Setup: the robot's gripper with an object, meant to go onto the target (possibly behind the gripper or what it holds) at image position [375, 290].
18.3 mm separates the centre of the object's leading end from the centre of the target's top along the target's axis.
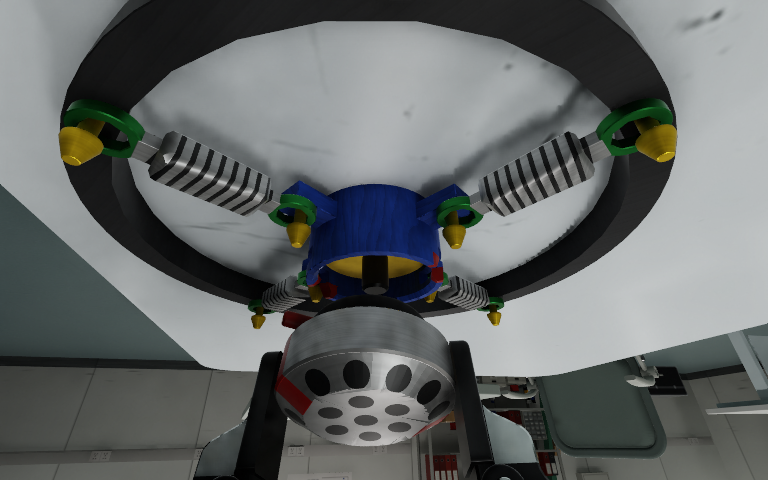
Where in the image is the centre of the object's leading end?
x=368, y=332
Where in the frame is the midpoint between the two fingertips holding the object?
x=367, y=344
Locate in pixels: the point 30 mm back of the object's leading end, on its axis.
x=366, y=405
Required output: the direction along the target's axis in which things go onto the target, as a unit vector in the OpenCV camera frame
[-0.02, -0.87, 0.50]
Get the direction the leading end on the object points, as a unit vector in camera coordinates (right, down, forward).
[-0.01, -0.62, 0.78]
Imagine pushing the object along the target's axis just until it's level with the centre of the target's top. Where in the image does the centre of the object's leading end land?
x=369, y=290
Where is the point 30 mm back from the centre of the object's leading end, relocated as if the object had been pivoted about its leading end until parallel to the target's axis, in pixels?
x=368, y=413
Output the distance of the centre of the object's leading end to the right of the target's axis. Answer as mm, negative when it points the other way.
-3
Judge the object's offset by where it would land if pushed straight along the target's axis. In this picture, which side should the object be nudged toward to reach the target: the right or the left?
It should be nudged toward the right.
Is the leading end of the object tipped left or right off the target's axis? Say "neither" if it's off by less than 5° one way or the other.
neither
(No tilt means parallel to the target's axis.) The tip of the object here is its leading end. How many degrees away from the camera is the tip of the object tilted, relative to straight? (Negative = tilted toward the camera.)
21°
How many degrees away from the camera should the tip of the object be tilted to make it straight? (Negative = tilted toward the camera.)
-21°
